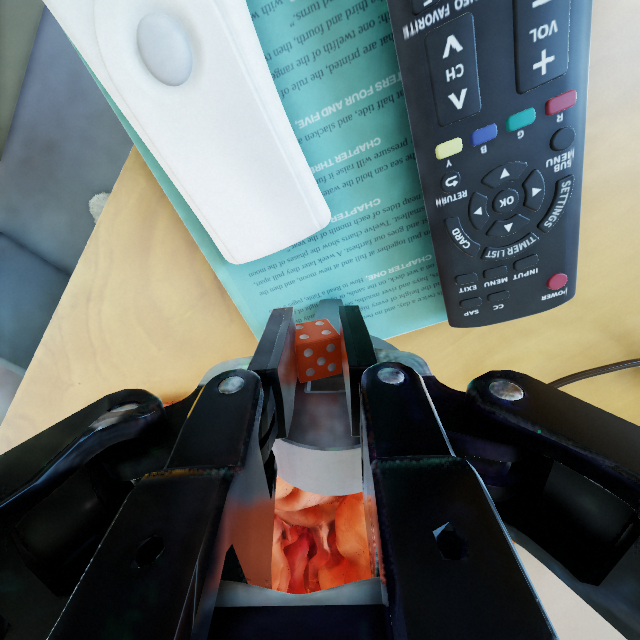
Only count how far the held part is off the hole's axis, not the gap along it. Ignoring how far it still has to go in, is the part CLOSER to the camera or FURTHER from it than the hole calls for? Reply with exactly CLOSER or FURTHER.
FURTHER
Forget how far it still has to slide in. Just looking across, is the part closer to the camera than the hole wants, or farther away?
farther away
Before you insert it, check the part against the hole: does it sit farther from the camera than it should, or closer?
Farther
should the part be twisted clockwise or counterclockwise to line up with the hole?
clockwise
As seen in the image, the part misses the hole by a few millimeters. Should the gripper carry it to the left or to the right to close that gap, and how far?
To the right, 5.3 mm
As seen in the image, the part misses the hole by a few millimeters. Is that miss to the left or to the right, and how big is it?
To the left, 5.3 mm
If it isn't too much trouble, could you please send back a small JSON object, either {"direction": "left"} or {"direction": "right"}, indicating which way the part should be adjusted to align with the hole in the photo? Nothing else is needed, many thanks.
{"direction": "right"}
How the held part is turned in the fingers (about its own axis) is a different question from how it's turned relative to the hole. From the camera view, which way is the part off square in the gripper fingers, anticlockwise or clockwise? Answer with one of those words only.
anticlockwise
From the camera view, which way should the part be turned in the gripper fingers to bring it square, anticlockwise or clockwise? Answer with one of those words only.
clockwise
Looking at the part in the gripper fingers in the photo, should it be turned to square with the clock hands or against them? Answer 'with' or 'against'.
with
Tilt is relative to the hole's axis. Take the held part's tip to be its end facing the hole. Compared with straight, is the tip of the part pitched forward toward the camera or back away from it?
The tip is pitched forward toward the camera.
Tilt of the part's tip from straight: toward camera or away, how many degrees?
Toward, 5°
